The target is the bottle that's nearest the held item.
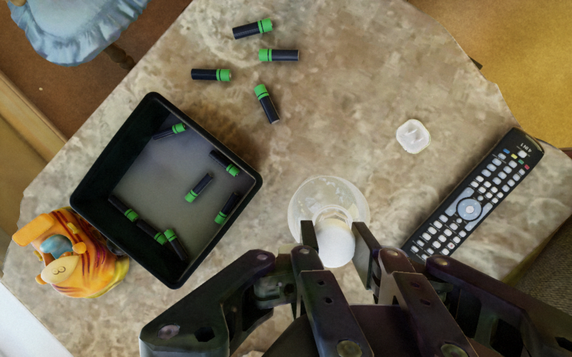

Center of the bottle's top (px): (334, 230)
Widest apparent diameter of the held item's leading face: 45 px
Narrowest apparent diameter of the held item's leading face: 42 px
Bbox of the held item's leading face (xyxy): [308, 218, 353, 260]
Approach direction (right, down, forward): [0.07, -0.03, 1.00]
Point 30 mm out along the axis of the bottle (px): (340, 242)
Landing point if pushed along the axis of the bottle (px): (329, 237)
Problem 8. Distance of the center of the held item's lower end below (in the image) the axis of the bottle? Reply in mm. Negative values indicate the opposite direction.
+5
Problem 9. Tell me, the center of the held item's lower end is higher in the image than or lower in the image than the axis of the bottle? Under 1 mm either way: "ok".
Lower
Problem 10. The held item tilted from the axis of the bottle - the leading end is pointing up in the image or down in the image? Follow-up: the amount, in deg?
Up, 10°
